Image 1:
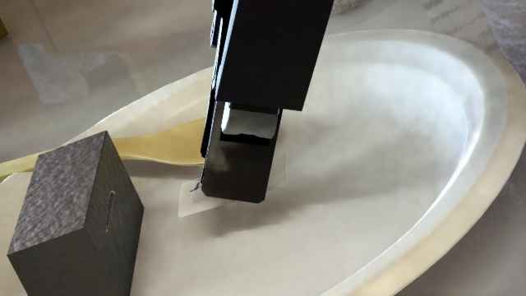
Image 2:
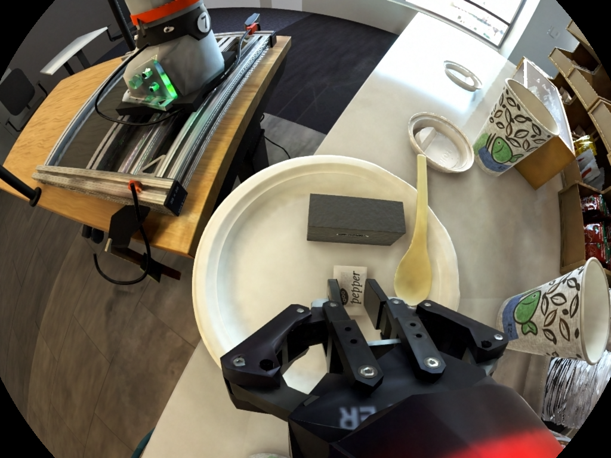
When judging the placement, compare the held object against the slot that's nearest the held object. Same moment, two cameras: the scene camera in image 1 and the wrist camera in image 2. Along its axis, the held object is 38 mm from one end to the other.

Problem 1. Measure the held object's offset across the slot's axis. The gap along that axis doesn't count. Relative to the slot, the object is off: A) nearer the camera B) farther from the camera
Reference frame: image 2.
B
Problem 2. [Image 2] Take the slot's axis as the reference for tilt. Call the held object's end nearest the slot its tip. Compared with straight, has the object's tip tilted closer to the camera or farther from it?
Closer to the camera.
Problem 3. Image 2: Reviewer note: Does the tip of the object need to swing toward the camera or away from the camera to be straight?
The tip needs to swing 2.9° away from the camera.
